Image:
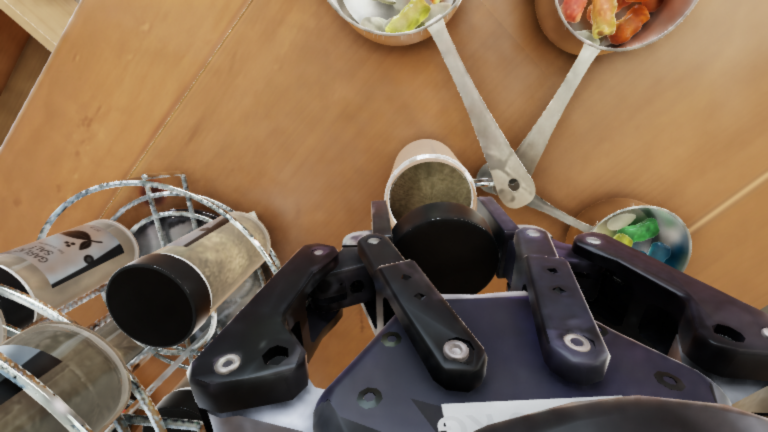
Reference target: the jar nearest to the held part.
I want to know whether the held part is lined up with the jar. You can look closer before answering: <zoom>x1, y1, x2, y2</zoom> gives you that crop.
<zoom>310, 120, 560, 370</zoom>
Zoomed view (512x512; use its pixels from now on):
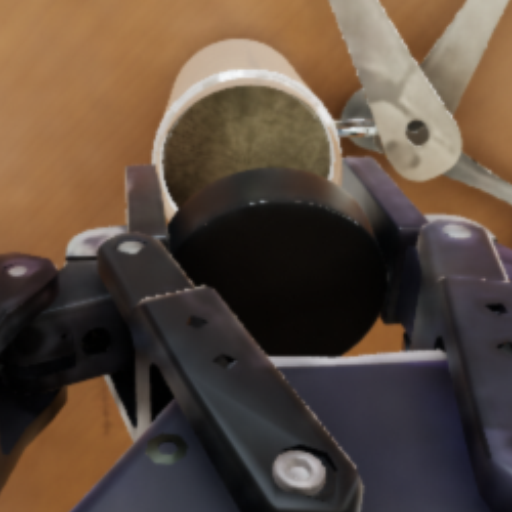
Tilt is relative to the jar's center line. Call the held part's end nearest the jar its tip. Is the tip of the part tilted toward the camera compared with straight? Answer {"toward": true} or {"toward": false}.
{"toward": true}
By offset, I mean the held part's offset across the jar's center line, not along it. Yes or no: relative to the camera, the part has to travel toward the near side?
Yes
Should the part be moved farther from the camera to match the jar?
No
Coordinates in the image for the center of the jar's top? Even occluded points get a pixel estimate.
(246, 165)
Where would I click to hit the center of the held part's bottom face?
(264, 259)
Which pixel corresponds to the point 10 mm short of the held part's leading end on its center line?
(271, 289)
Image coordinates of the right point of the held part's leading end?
(372, 240)
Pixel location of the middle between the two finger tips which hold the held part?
(246, 196)
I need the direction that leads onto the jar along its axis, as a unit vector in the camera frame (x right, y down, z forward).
[0.08, -0.30, 0.95]
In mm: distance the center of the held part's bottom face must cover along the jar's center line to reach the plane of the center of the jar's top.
18.4 mm
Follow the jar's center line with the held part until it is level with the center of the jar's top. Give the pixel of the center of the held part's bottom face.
(259, 229)
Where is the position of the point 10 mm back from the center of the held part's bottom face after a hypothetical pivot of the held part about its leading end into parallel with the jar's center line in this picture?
(268, 278)
